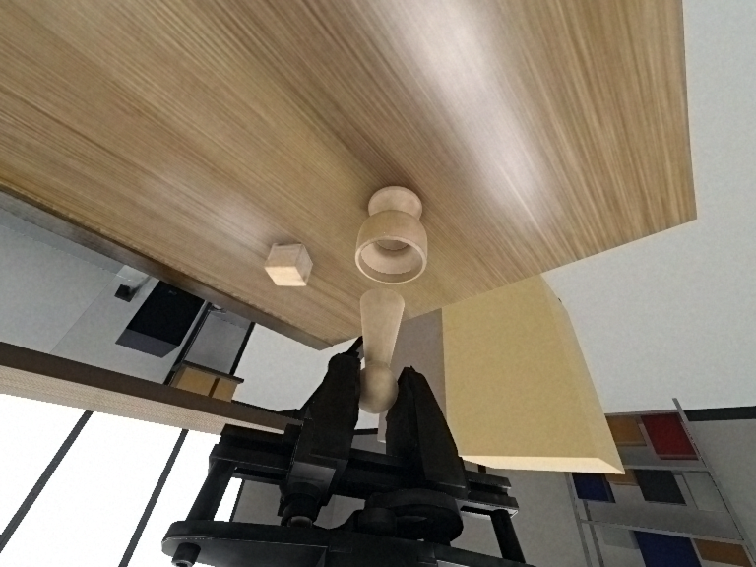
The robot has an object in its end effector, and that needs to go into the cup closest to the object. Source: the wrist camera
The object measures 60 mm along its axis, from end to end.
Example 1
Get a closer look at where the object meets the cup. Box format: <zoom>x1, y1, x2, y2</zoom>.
<zoom>250, 210, 520, 480</zoom>
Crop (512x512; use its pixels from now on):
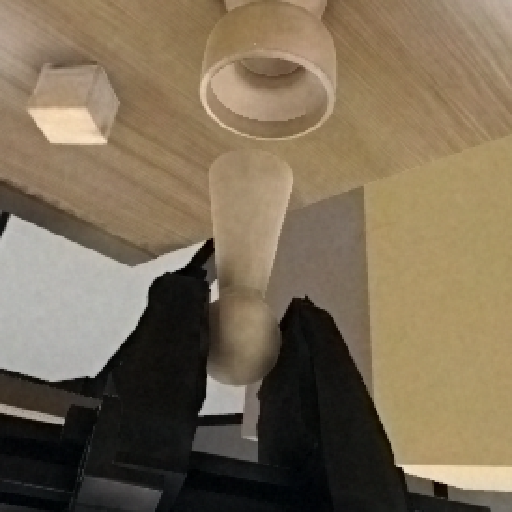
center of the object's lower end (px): (250, 176)
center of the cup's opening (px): (266, 100)
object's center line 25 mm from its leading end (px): (245, 248)
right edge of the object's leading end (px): (292, 180)
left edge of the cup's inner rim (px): (206, 94)
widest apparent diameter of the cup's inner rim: 122 px
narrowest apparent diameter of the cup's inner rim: 80 px
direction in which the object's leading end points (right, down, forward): [0.07, -0.71, 0.70]
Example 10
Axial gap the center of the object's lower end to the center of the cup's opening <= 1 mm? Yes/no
no
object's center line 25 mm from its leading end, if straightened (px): (242, 254)
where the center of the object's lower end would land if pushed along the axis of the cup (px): (260, 85)
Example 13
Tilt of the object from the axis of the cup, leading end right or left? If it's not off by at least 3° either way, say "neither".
neither
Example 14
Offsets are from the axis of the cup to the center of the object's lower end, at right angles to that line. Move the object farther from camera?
Yes
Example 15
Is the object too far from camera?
No
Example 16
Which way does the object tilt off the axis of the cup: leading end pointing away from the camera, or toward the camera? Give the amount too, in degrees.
8.0° away
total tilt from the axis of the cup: 8.1°
